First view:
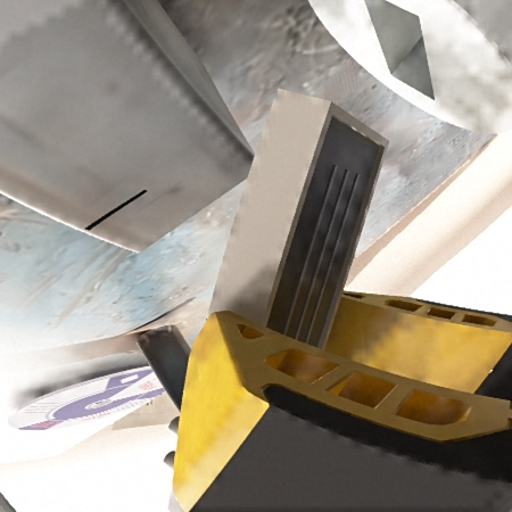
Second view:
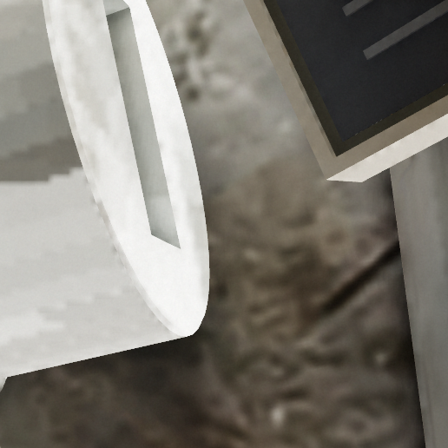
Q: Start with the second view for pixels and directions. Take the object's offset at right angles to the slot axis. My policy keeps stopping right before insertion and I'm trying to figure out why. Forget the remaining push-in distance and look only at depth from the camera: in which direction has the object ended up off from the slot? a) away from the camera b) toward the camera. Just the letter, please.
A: a
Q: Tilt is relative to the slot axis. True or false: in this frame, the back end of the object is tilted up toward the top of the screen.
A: True
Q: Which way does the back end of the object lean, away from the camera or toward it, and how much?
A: Toward the camera, 13.6 degrees.
